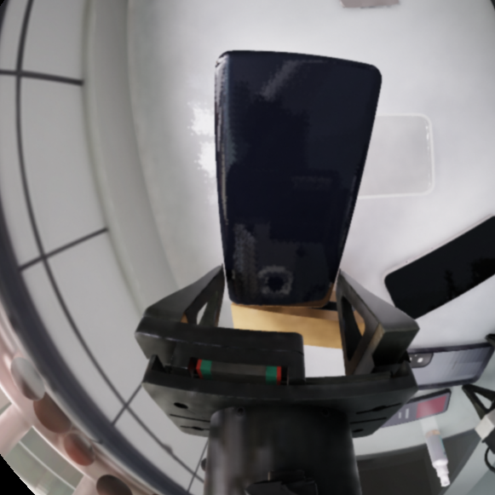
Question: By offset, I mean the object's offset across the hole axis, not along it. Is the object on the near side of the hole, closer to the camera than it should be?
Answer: Yes
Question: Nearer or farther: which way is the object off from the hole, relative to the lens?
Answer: Nearer
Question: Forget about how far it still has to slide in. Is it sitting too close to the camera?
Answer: Yes
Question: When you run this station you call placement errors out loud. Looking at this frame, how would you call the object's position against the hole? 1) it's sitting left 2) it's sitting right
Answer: 1
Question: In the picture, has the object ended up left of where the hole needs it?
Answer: Yes
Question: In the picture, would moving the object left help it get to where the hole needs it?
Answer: No
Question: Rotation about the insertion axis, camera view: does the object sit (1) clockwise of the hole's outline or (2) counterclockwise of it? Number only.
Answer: 2
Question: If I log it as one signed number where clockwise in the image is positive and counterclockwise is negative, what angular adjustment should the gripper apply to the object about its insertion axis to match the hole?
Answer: 10°
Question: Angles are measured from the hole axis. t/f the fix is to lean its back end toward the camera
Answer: false
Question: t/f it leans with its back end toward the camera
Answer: true
